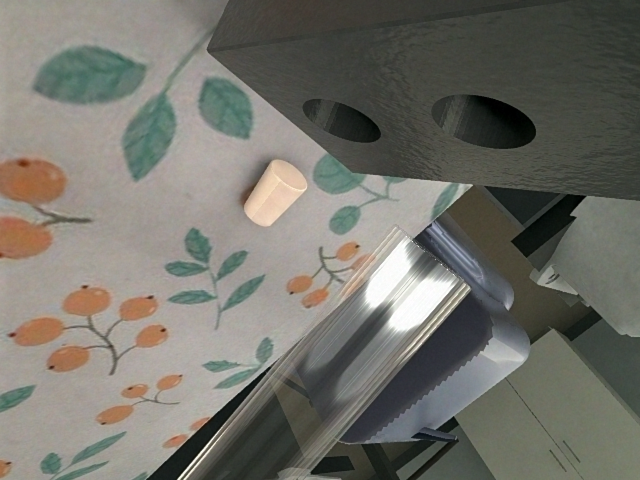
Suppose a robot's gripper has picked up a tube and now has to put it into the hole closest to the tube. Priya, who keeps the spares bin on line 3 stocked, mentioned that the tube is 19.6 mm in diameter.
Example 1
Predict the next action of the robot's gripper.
Swing the tube's tail end 21.3 degrees right and 11.2 degrees toward the camera, pivoting on its leading end. Move the tube 0.6 mm right and 3.0 mm toward the camera. Then guide it straight in.
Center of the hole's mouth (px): (481, 123)
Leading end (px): (433, 254)
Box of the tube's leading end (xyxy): [394, 222, 472, 287]
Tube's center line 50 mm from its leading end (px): (273, 439)
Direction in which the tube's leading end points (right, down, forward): [0.64, -0.77, -0.10]
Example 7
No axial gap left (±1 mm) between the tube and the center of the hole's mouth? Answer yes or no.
No
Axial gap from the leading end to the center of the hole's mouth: 27.8 mm
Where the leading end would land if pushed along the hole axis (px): (476, 129)
